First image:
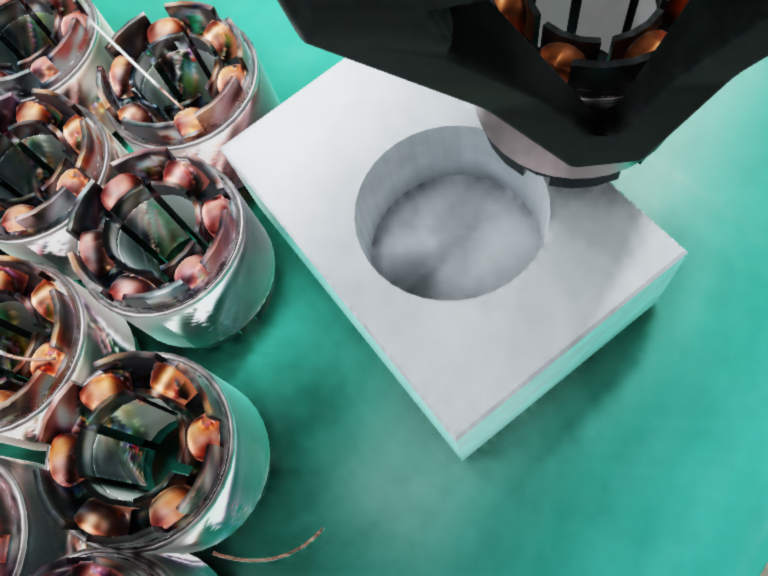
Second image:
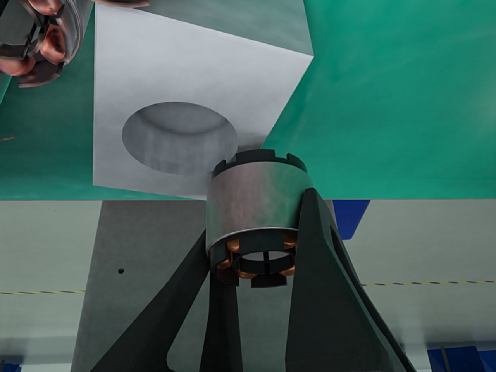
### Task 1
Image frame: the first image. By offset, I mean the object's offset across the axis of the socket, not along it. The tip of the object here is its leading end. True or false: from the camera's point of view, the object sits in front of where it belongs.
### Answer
False

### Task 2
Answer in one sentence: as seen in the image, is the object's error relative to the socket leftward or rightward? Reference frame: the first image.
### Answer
Its error is rightward.

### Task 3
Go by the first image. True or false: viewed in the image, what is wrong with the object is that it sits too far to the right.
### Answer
True

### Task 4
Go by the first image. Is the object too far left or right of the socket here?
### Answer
right
